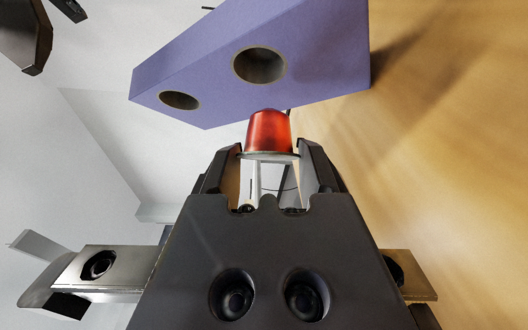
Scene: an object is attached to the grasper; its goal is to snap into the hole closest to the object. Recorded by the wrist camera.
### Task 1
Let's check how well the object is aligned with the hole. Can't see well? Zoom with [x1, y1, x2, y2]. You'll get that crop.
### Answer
[190, 10, 360, 180]
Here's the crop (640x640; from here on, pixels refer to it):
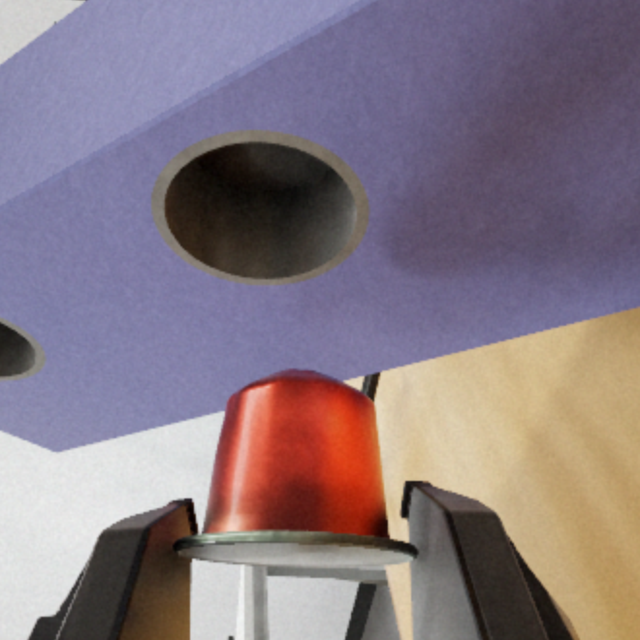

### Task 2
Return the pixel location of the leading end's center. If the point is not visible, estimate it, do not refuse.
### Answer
[299, 382]

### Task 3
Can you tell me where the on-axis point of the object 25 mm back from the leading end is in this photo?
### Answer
[295, 542]

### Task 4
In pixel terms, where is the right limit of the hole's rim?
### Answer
[356, 222]

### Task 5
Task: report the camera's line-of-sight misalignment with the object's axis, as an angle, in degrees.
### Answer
70°

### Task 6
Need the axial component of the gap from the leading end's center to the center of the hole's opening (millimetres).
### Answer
19.6 mm

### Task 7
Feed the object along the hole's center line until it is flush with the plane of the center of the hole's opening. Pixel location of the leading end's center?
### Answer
[301, 268]

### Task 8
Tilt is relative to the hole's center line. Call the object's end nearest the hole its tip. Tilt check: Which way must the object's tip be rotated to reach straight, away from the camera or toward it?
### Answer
The tip must be rotated 6° away from the camera.

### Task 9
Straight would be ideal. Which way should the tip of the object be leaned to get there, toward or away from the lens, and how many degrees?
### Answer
Away from the lens, 6°

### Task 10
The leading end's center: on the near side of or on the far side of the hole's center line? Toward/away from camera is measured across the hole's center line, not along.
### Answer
far side

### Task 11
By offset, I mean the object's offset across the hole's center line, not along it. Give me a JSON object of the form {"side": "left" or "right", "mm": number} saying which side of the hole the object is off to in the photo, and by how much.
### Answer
{"side": "right", "mm": 6.4}

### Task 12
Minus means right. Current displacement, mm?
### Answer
-6.4 mm
